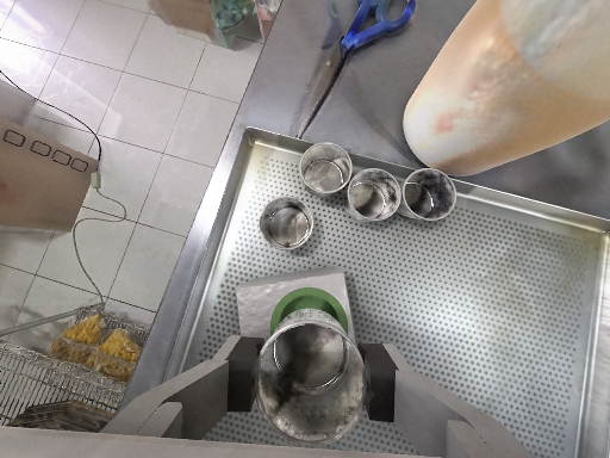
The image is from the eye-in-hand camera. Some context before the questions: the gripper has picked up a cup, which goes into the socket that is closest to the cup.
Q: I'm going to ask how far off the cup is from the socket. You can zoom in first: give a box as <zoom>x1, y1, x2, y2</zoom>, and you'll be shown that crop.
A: <zoom>200, 240, 380, 420</zoom>
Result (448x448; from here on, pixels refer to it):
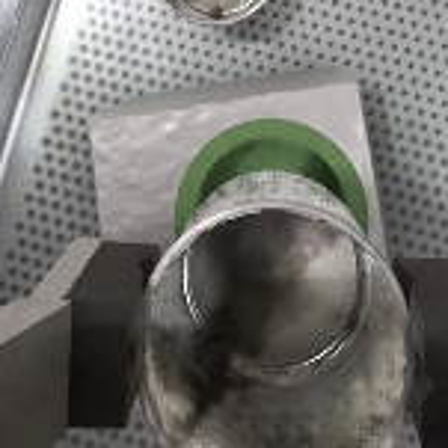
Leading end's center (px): [272, 269]
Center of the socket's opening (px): [271, 217]
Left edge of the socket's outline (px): [193, 221]
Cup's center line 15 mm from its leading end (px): [273, 315]
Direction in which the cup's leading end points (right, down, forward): [0.02, 0.14, 0.99]
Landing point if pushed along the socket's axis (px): [269, 208]

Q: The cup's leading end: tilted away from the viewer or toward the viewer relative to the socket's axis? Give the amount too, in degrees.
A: 2° away

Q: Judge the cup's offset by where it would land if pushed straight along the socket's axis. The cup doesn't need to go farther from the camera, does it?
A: Yes, it does.

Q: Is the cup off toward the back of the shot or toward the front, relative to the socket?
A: Toward the front
